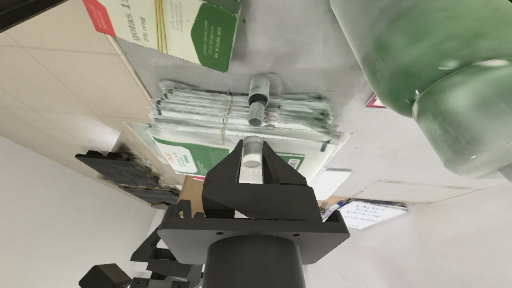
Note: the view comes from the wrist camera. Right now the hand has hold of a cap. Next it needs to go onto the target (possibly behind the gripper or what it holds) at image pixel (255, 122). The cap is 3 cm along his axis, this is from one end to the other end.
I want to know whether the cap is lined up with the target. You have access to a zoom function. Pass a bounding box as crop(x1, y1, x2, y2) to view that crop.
crop(210, 90, 310, 190)
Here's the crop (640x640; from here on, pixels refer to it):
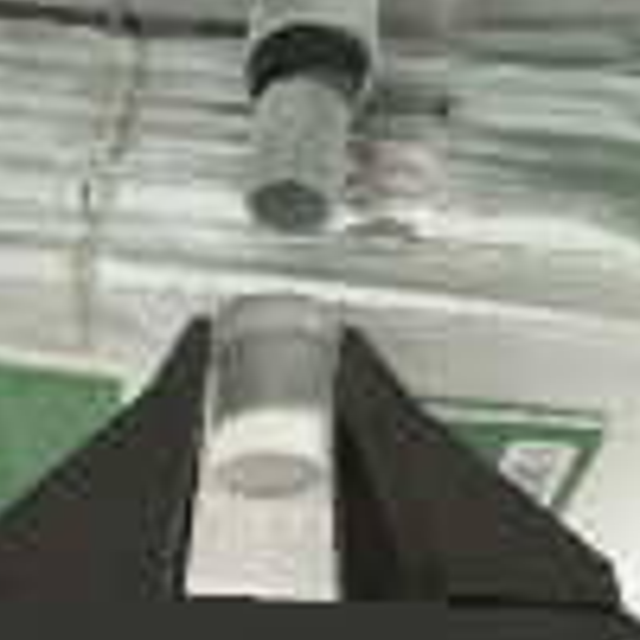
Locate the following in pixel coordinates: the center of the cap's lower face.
(277,323)
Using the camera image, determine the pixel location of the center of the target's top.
(290,205)
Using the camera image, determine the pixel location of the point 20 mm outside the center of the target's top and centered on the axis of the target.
(280,297)
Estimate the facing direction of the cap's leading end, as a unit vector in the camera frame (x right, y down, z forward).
[0.04, -0.83, 0.55]
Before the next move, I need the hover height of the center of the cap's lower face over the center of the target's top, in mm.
18.6 mm
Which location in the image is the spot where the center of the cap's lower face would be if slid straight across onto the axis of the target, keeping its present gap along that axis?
(281,290)
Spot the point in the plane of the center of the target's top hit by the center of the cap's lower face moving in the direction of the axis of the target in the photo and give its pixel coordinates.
(286,240)
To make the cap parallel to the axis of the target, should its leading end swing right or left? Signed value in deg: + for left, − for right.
-2
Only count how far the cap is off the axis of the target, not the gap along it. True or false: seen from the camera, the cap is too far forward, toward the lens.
False
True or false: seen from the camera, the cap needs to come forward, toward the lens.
True
